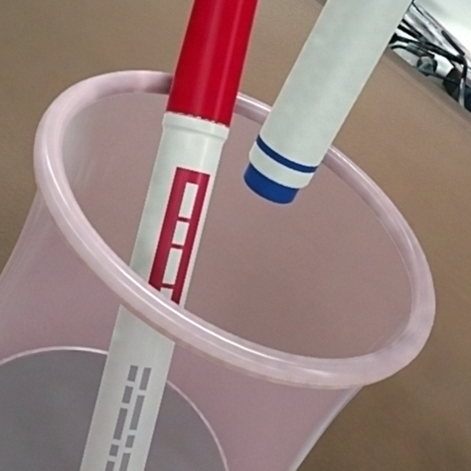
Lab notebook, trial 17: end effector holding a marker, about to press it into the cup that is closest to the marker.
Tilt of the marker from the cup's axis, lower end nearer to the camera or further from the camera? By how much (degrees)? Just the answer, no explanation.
Nearer, 8 deg
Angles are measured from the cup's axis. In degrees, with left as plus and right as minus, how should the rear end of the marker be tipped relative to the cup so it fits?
-4°
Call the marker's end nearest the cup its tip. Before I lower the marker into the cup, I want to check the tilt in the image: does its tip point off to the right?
Yes
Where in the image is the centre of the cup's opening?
(258, 198)
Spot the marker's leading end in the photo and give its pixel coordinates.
(267, 188)
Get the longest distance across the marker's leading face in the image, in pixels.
56 px
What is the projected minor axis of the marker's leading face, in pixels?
21 px
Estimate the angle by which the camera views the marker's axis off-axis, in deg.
68 deg
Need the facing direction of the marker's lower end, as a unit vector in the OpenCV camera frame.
[-0.47, 0.83, 0.31]
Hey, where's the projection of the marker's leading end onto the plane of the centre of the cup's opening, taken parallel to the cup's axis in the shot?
(259, 202)
